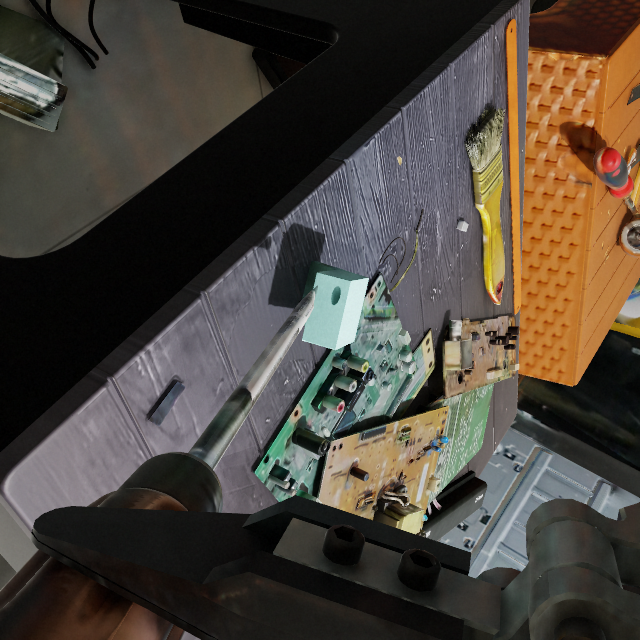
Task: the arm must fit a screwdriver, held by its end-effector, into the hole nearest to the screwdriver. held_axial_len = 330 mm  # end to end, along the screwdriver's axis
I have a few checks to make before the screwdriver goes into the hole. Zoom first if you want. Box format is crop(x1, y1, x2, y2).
crop(250, 240, 350, 340)
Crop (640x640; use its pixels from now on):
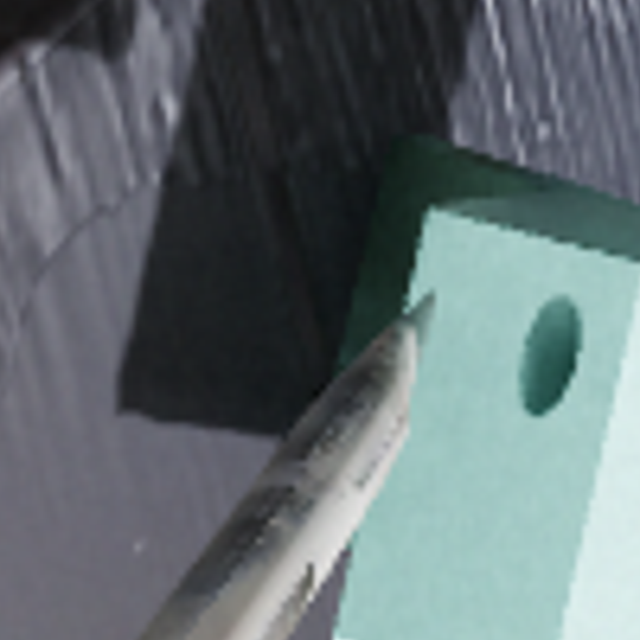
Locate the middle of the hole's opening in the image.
(549, 356)
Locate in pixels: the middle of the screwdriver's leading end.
(425, 326)
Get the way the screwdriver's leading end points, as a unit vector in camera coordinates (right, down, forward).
[0.13, -0.23, 0.97]
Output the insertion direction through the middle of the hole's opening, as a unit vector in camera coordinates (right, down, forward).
[0.31, -0.10, 0.94]
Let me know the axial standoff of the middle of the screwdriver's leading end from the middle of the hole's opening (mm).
10.6 mm
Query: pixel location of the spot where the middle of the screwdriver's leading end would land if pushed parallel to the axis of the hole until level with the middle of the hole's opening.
(468, 318)
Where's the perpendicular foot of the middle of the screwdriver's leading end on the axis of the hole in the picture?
(508, 366)
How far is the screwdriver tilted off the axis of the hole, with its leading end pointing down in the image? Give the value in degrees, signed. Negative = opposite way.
-10
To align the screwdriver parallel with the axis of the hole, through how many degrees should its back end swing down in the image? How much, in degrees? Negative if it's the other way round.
-10
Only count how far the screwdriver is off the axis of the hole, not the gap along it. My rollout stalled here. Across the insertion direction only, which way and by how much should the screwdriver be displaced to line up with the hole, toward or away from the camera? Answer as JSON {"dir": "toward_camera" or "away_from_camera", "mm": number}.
{"dir": "toward_camera", "mm": 5.8}
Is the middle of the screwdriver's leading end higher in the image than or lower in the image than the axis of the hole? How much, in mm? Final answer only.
higher, 4.2 mm
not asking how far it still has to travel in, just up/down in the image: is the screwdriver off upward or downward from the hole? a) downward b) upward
b
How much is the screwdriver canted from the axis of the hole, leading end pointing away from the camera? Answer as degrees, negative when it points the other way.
9
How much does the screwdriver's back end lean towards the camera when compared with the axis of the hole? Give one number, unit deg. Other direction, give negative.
9
